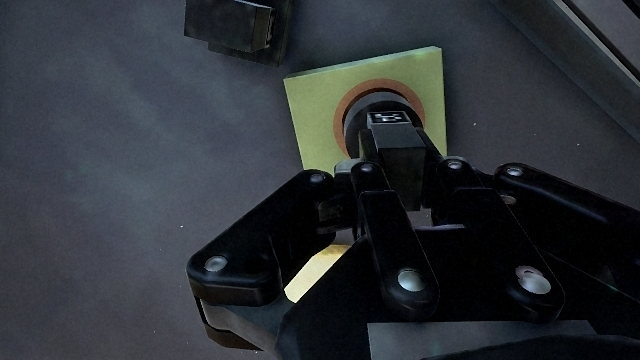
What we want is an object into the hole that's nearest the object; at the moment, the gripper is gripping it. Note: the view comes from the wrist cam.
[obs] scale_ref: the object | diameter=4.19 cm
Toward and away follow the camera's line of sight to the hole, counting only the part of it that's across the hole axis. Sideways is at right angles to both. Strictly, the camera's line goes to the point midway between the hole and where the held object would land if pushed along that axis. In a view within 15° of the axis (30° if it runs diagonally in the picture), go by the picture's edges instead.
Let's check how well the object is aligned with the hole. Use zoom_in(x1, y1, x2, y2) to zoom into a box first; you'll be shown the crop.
zoom_in(270, 40, 440, 210)
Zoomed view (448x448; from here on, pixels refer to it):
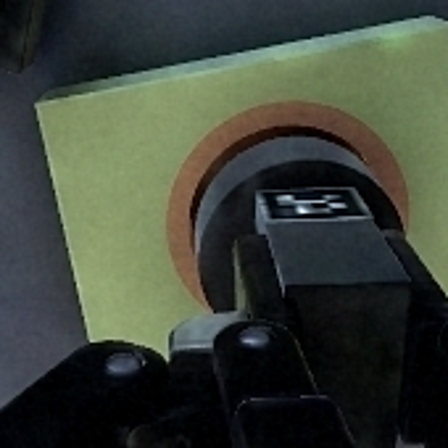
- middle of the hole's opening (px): (286, 224)
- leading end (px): (290, 231)
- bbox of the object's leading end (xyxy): [195, 135, 386, 317]
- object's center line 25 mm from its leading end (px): (306, 272)
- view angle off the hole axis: 17 degrees
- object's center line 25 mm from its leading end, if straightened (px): (301, 266)
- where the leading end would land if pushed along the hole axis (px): (287, 223)
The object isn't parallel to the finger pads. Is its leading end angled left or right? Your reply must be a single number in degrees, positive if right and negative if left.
+1
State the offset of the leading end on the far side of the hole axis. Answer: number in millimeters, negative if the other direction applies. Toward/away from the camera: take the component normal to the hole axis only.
-0.3
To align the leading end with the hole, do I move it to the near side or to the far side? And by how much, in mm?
0.3 mm to the far side
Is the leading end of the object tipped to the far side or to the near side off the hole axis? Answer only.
near side
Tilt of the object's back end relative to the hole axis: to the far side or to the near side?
far side
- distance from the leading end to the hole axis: 0.5 mm
